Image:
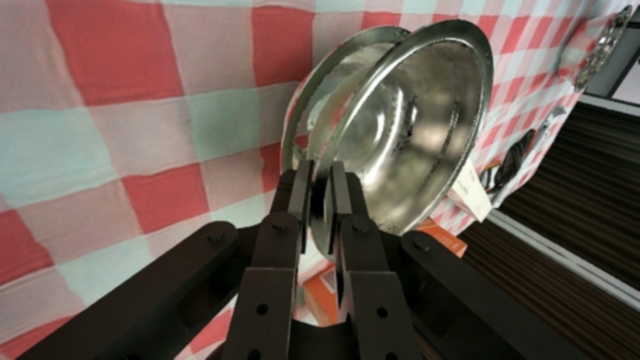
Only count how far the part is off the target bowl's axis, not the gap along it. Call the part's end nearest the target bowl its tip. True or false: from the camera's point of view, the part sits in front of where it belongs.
True

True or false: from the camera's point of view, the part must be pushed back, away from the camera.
True
